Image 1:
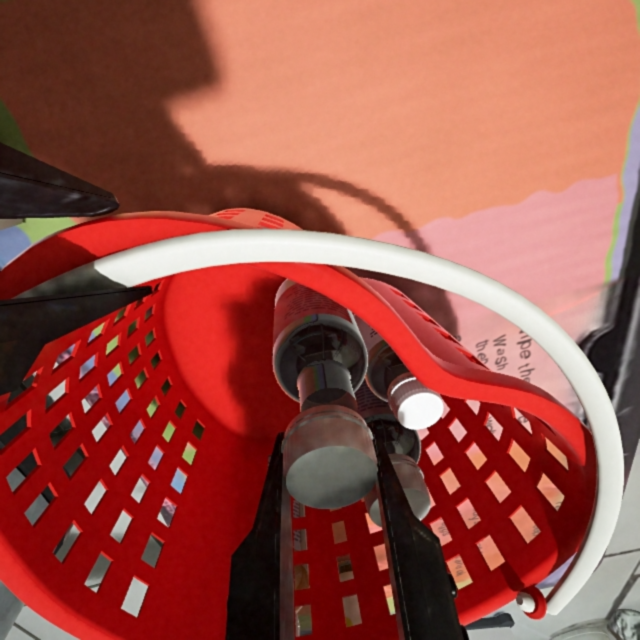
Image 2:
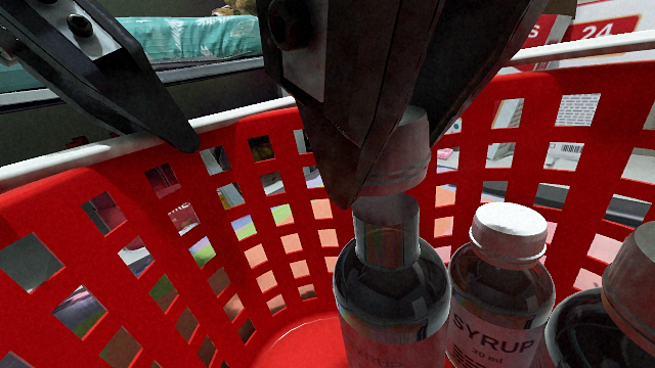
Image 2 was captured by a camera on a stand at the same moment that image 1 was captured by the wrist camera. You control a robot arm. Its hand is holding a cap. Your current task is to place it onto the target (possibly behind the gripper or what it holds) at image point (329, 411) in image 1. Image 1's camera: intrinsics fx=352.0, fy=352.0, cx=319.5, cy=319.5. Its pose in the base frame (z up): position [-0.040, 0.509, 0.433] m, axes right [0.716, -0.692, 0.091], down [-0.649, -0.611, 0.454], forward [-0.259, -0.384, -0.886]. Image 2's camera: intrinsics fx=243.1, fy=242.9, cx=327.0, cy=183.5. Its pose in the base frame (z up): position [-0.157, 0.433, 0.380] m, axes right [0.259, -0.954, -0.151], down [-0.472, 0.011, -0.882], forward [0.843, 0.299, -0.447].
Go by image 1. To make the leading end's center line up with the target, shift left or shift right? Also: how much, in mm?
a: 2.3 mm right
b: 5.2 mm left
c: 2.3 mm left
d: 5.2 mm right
a

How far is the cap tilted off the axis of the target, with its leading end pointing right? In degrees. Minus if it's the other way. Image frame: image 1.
1

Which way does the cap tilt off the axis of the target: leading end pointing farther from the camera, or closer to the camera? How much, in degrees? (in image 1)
0°
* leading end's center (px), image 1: (326, 436)
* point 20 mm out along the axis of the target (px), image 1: (336, 455)
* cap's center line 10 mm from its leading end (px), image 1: (329, 461)
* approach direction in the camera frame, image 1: [-0.09, -0.45, 0.89]
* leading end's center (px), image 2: (375, 172)
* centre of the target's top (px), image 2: (384, 205)
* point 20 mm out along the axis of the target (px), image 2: (381, 145)
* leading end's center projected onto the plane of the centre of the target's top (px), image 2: (378, 208)
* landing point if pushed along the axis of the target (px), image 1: (322, 410)
